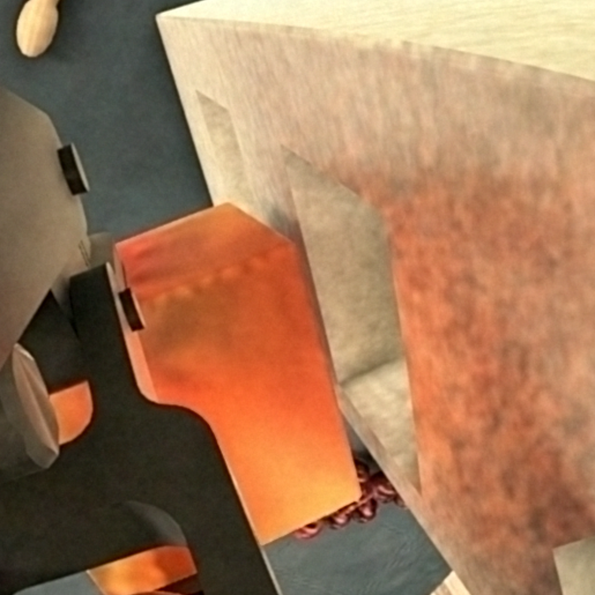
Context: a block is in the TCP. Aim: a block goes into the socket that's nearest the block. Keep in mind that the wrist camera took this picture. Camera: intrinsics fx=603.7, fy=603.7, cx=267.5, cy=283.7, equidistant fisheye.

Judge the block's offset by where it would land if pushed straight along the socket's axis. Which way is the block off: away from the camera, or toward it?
away
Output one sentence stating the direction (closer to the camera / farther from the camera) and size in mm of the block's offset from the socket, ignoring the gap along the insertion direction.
The block is 15.0 mm farther from the camera.
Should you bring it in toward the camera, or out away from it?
In toward the camera
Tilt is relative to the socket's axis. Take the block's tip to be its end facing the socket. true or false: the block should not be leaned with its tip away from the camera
true
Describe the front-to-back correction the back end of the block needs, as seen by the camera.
Leaning away from the camera
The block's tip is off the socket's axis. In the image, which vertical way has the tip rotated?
Up
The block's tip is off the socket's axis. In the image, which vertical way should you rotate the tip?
Down
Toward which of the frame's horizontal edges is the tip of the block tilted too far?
Toward the top edge
